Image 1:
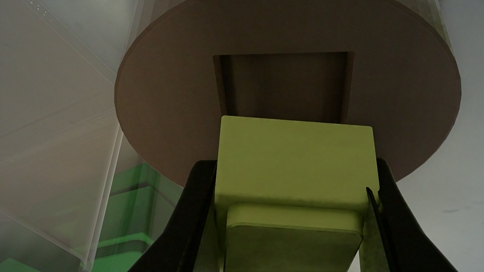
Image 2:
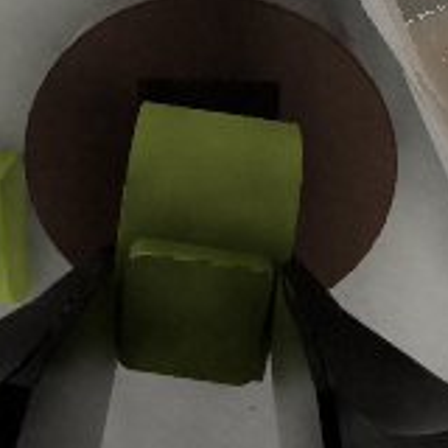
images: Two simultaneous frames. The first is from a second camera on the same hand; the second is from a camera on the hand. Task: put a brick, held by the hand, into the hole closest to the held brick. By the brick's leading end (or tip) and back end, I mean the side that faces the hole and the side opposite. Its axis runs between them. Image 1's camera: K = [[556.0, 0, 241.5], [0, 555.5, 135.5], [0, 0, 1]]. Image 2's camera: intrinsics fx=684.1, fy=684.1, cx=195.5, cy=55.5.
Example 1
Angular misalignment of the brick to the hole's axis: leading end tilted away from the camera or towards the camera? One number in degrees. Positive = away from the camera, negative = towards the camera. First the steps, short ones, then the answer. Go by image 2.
If it were straight, the brick would be seen about 33° from end-on
It's seen about 31° from end-on
Its back end leans 33 - 31 = 2° towards the camera, so its leading end points away from the camera
Final answer: 2
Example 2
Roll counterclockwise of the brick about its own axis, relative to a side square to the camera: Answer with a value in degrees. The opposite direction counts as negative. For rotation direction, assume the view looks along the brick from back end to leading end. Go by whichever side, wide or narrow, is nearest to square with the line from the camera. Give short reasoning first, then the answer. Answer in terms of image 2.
Across its leading end, its midline runs from [130, 204] to [278, 226]
Square to the camera, that would run from [129, 208] to [279, 221]
So it's rolled about 4° clockwise
Final answer: -4
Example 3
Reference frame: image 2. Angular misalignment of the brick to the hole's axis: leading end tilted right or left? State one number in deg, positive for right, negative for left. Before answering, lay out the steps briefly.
Leading end at [204, 215]
20 mm back along its center line: [199, 272]
If it were straight, that would be at [198, 274]
The difference has a component of 1.1 px right
At about 5.41 px/mm, that's 1.1 / 5.41 = 0.2 mm
Its back end leans asin(0.2 / 20) = 1° that way, so its leading end points left
Final answer: -1
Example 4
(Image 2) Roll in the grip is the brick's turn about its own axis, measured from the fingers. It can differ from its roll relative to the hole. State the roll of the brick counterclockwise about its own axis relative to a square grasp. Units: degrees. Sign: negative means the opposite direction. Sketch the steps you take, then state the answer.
Across its leading end, its midline runs from [130, 204] to [278, 226]
Square in the fingers, that would run from [129, 213] to [279, 216]
So it's rolled about 8° clockwise
Final answer: -8
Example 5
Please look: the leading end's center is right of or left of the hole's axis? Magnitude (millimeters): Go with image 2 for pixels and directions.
Right, 0.2 mm
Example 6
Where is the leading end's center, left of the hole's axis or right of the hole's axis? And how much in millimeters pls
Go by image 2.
Right, 0.2 mm
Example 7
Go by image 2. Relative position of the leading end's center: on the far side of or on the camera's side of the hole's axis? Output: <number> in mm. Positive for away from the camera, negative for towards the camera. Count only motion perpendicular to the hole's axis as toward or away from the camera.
-0.8
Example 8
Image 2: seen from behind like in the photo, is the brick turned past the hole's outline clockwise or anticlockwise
clockwise
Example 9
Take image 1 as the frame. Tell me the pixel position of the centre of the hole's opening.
[284, 122]
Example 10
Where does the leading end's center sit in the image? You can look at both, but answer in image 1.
[283, 182]
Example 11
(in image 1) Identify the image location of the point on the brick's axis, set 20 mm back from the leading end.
[283, 257]
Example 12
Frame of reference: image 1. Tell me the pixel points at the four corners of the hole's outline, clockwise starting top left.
[212, 55], [354, 51], [340, 174], [230, 175]
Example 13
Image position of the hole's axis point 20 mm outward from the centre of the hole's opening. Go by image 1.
[285, 185]
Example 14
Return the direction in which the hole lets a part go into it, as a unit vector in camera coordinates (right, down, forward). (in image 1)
[0.04, -0.78, 0.63]
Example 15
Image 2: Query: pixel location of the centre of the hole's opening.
[207, 174]
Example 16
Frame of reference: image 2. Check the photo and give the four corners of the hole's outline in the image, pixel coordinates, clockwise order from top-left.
[136, 77], [281, 81], [271, 263], [141, 258]
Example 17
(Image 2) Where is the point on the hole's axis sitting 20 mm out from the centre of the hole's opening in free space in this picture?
[202, 221]
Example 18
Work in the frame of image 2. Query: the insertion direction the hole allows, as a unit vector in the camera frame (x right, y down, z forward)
[0.07, -0.33, 0.94]
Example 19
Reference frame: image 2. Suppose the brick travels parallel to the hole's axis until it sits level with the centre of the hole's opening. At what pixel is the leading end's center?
[208, 172]
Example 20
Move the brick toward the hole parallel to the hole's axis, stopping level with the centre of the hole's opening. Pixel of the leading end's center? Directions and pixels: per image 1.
[283, 123]
